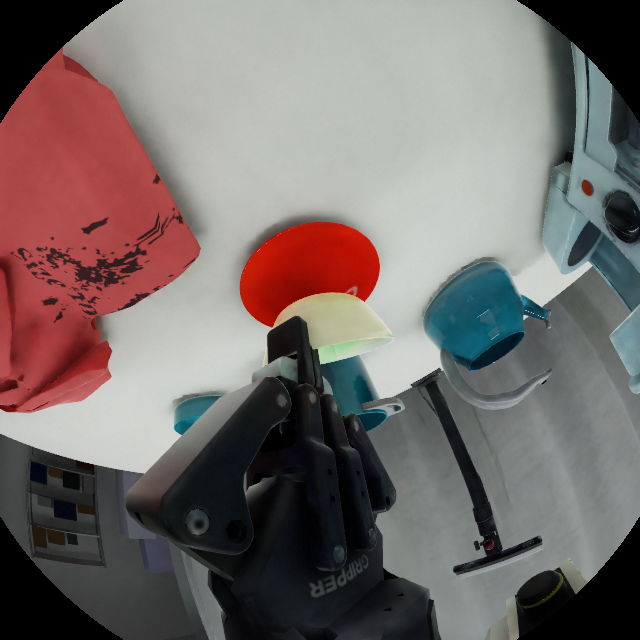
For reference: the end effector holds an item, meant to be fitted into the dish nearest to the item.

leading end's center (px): [317, 302]
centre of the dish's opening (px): [311, 286]
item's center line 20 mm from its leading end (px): [323, 331]
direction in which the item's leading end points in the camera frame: [-0.21, -0.94, 0.26]
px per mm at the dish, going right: 1.5
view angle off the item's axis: 71.0 deg
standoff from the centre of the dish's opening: 0.0158 m
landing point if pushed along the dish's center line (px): [311, 285]
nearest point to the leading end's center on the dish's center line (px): [316, 302]

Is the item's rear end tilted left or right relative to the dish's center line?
left

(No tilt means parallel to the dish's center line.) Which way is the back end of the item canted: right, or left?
It's canted left.

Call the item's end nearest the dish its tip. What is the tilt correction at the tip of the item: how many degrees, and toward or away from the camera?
21.6° away from the camera

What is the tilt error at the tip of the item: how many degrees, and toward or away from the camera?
21.6° toward the camera
